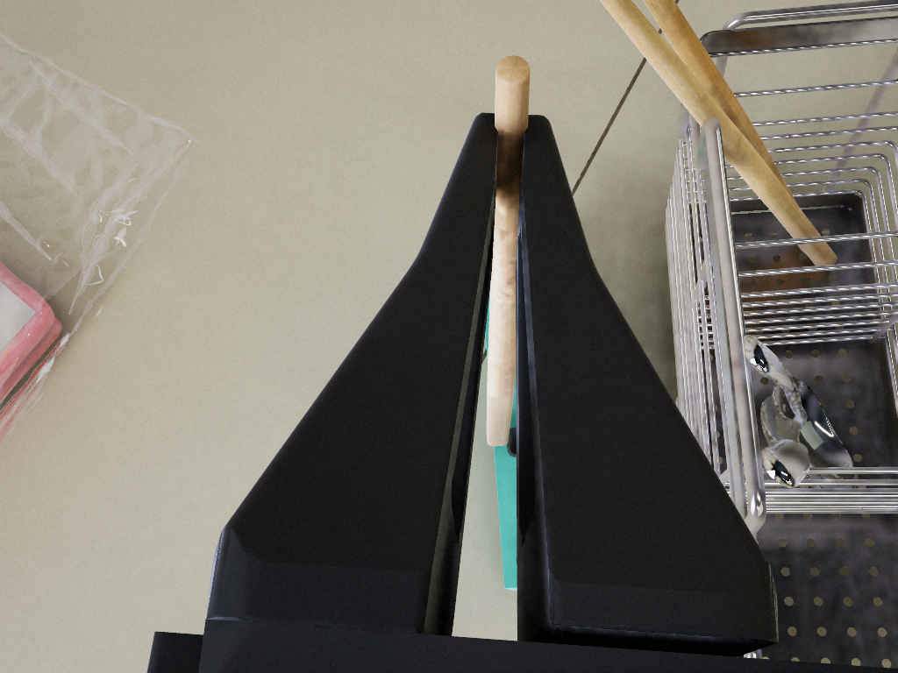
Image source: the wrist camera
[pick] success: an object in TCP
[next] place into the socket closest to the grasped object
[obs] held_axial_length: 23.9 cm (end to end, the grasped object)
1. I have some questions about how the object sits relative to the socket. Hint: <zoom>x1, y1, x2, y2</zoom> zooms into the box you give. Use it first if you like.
<zoom>430, 360, 570, 500</zoom>
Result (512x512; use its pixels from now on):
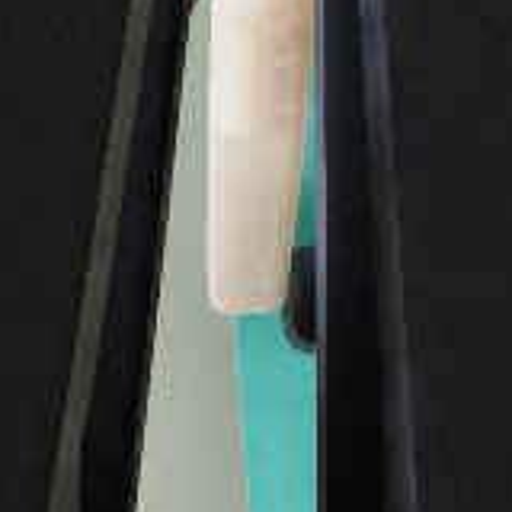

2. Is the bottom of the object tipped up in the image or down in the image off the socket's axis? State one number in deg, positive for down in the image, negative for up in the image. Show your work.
Bottom at (246, 276)
50 mm back along its center line: (251, 171)
If it were straight, that would be at (187, 175)
The difference has a component of 2.1 px up in the image
At about 10.42 px/mm, that's 2.1 / 10.42 = 0.2 mm
Its top leans asin(0.2 / 50) = 0° that way
=> 0

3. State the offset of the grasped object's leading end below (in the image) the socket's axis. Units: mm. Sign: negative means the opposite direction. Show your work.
Bottom at (246, 276), socket at (336, 297)
Gap along the axis ≈ 2.8 mm
Pushed straight in, it lands at (249, 281)
Its miss has a component of 18.5 px up in the image
Scale that way ≈ 9.02 px/mm
Offset = 18.5 / 9.02 = 2.1 mm
=> -2.1

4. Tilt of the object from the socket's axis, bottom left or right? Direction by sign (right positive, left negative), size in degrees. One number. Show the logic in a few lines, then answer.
Bottom at (246, 276)
50 mm back along its center line: (251, 171)
If it were straight, that would be at (187, 175)
The difference has a component of 63.3 px right
At about 10.6 px/mm, that's 63.3 / 10.6 = 6.0 mm
Its top leans asin(6.0 / 50) = 7° that way, so its bottom points left
=> -7
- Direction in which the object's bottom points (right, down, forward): [0.05, 0.31, 0.95]
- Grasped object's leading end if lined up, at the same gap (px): (334, 292)
